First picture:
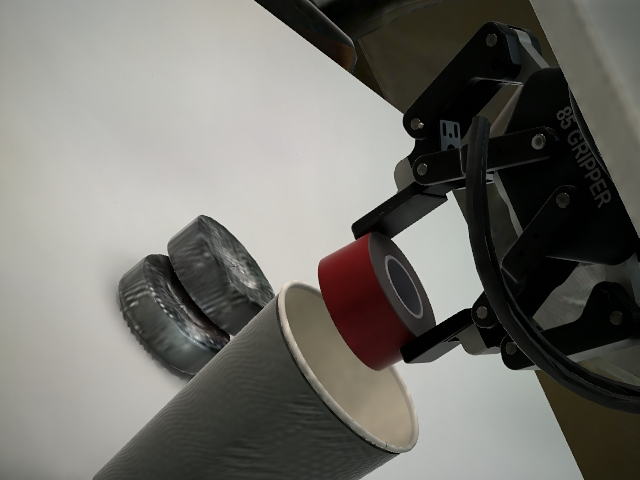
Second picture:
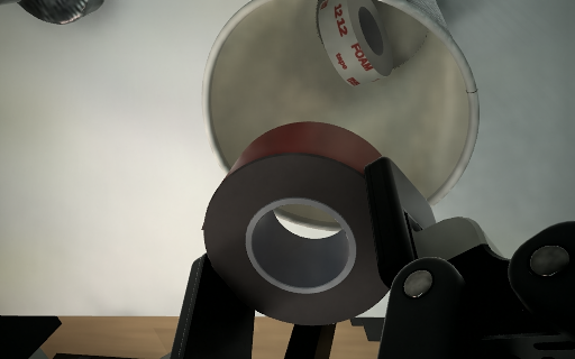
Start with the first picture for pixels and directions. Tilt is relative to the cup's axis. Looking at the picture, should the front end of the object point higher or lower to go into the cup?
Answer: lower
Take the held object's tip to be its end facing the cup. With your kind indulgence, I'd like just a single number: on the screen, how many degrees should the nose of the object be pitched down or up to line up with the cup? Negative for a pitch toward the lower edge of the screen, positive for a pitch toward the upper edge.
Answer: -10°
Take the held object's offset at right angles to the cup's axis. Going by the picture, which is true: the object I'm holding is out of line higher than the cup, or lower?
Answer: higher
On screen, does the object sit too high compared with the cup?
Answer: Yes
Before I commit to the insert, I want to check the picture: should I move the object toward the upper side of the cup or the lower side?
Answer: Move it toward the lower side in the picture.
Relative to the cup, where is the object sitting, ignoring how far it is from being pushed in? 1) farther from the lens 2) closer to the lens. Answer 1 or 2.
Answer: 2
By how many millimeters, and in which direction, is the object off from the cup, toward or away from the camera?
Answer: 7.4 mm toward the camera
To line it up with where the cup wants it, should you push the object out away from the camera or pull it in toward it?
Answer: Push out
